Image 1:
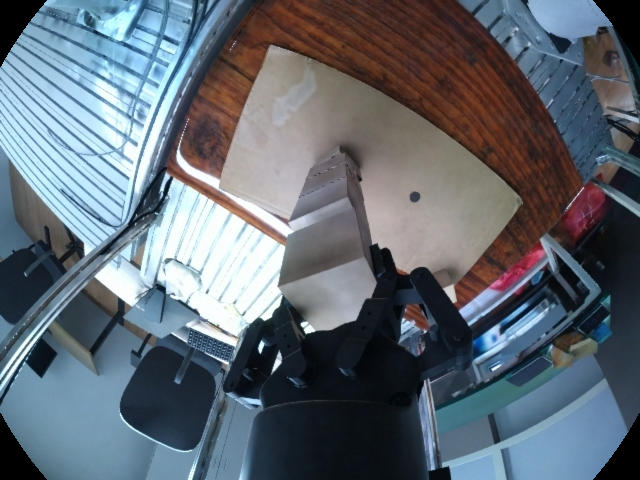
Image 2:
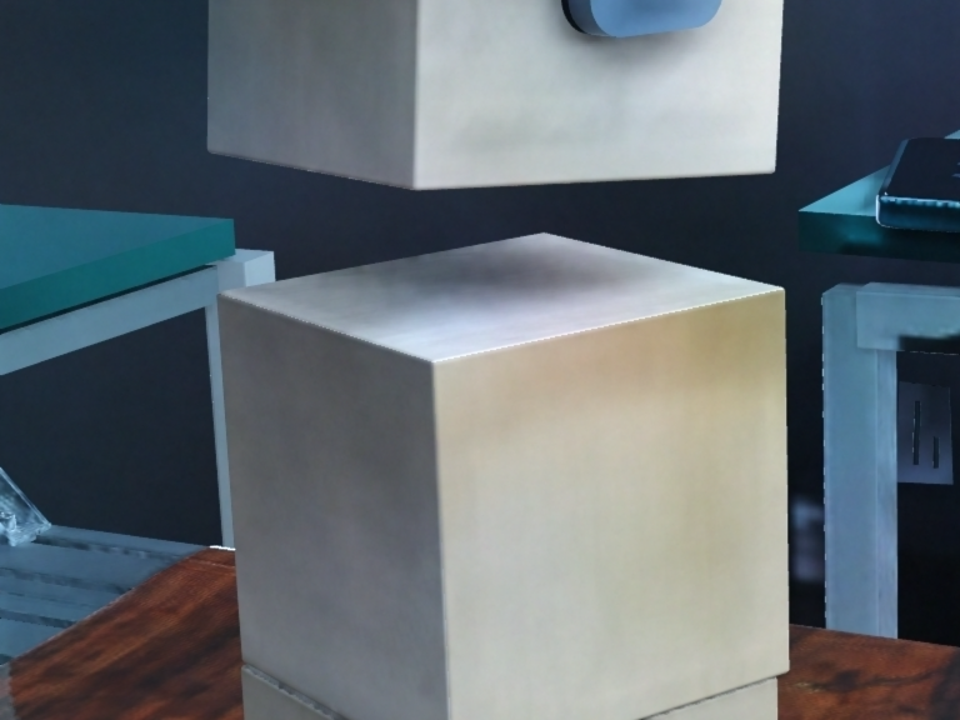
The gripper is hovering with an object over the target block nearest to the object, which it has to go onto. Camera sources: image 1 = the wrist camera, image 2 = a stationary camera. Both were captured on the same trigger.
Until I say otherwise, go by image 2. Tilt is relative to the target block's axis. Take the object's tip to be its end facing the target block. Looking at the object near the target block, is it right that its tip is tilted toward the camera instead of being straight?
Yes
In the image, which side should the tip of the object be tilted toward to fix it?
Right
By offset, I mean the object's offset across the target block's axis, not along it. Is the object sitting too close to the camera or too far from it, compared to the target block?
Too far
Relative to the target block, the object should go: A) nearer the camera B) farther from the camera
A
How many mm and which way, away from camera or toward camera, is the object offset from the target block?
3.7 mm away from the camera.
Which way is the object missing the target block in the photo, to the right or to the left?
It's missing it to the left.
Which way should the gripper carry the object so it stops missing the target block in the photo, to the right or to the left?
It should carry it to the right.
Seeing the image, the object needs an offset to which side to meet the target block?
The right
